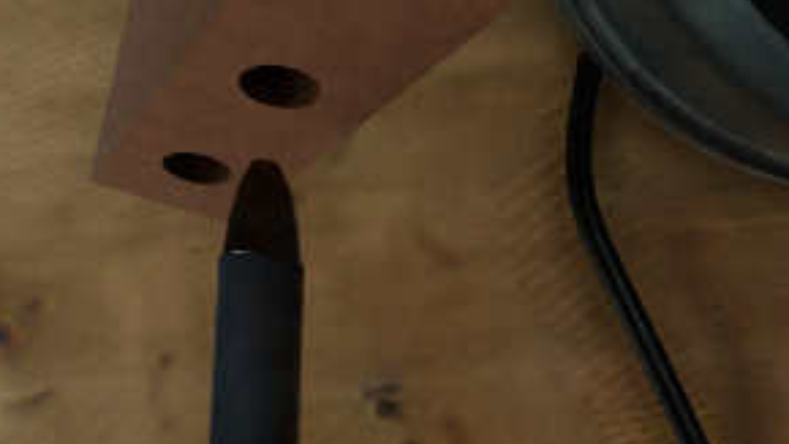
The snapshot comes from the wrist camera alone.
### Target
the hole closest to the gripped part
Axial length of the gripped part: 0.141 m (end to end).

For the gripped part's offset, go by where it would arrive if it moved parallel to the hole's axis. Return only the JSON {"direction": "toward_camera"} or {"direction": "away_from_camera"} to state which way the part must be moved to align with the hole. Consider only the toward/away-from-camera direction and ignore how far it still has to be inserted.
{"direction": "away_from_camera"}
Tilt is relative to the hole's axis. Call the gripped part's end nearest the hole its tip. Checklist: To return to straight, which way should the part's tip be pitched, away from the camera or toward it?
The tip should be pitched 7° away from the camera.
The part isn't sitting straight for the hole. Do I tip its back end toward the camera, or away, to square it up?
Toward
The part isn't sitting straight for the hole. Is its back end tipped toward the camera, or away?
Away
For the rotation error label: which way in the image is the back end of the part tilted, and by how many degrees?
Right, 6°
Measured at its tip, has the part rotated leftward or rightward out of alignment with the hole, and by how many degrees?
Leftward, 6°
